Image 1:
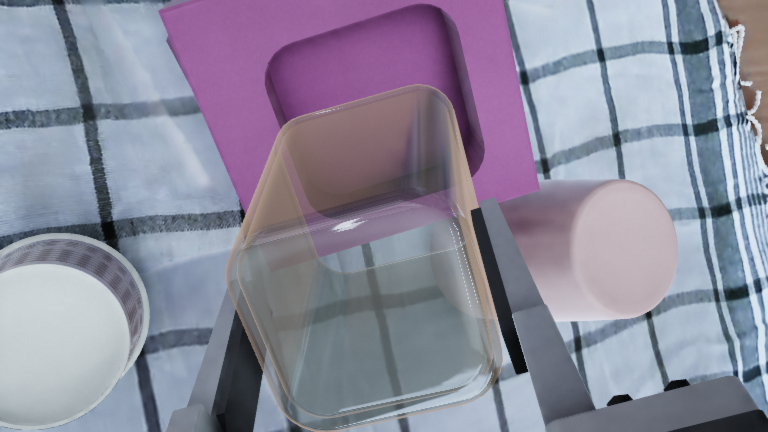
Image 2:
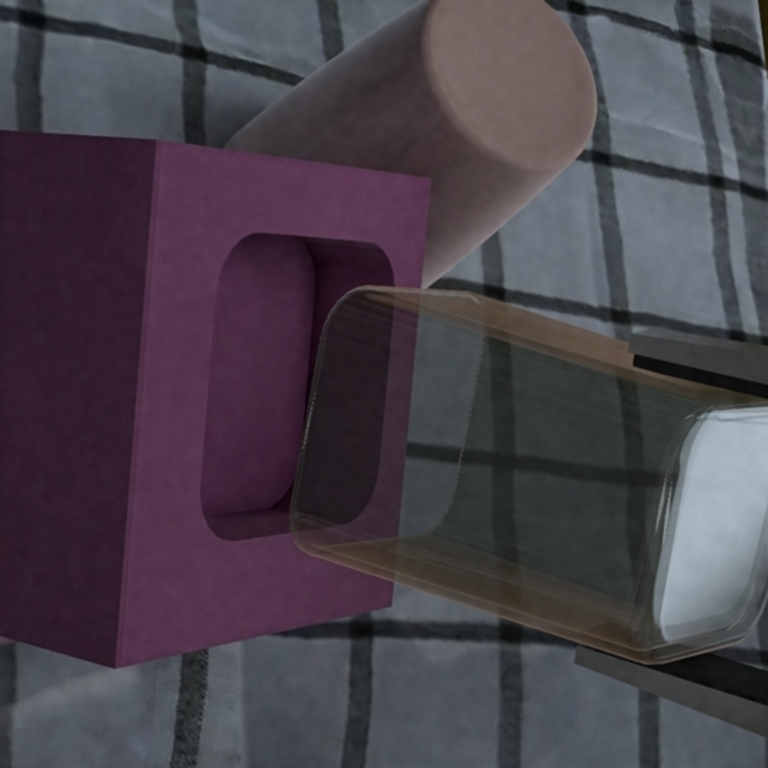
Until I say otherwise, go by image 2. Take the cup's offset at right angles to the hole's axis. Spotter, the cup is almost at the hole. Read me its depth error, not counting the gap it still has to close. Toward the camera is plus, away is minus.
-20 mm
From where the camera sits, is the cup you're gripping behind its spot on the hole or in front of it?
Behind
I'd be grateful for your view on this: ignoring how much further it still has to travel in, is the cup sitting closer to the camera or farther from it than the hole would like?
farther
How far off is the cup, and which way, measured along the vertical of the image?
4 mm toward the bottom
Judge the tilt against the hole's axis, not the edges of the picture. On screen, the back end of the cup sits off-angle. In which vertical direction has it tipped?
Down
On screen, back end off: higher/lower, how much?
Lower, 7°
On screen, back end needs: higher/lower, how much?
Higher, 7°
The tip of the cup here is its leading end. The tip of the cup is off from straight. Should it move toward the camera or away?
toward
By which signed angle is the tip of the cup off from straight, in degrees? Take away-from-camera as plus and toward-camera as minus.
+4°
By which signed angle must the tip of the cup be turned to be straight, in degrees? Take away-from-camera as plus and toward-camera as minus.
-4°
